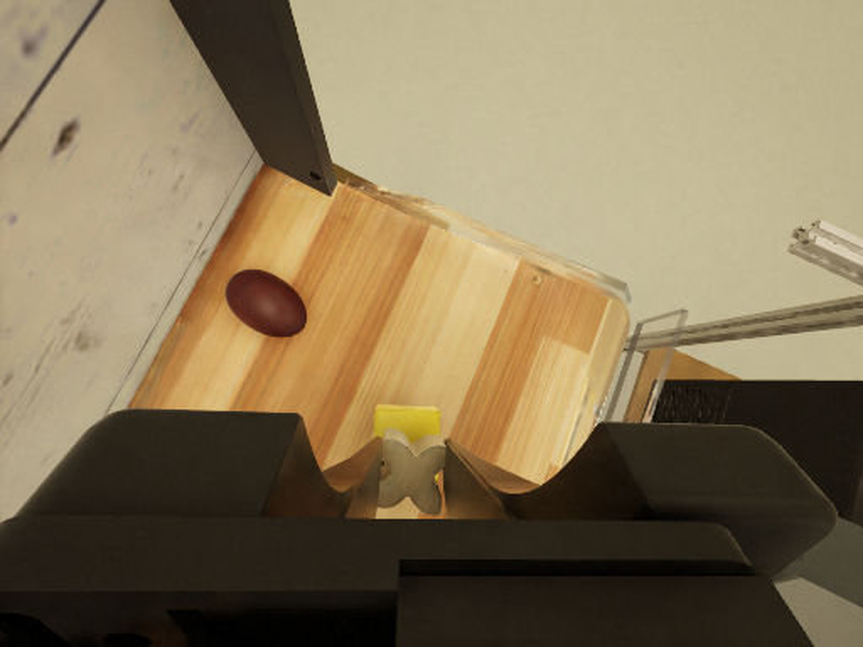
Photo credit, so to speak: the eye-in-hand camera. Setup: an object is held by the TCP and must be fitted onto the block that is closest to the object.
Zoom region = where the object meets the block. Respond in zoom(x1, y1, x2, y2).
zoom(310, 340, 480, 510)
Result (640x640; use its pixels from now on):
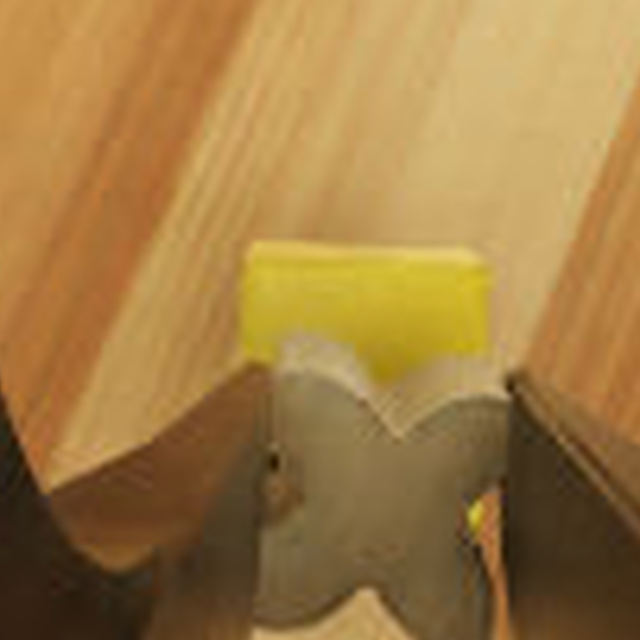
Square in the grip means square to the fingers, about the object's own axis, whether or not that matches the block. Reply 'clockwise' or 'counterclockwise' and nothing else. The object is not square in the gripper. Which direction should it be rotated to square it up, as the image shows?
counterclockwise
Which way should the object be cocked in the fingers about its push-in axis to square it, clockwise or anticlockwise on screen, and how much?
anticlockwise, 7°
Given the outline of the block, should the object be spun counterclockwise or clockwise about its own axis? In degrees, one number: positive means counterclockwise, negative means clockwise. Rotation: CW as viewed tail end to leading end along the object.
+7
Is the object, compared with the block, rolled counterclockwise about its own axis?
No
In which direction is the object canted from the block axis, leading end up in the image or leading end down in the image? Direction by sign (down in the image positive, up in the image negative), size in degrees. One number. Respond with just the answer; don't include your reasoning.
-1
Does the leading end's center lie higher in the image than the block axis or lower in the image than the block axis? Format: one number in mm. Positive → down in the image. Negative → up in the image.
+5.9
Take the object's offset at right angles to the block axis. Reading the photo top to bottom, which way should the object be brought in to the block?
Toward the top
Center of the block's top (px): [363, 393]
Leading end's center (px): [372, 453]
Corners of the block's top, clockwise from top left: [244, 257], [491, 264], [482, 531], [229, 528]
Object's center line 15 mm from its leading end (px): [377, 486]
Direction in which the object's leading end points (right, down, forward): [-0.09, 0.12, 0.99]
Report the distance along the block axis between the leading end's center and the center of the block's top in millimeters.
Can't tell exactly when looking along the axis: roughly 0 to 12 mm. A look from the side would settle it.
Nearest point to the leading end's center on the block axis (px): [364, 398]
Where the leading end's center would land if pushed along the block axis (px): [371, 447]
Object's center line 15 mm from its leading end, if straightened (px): [379, 483]
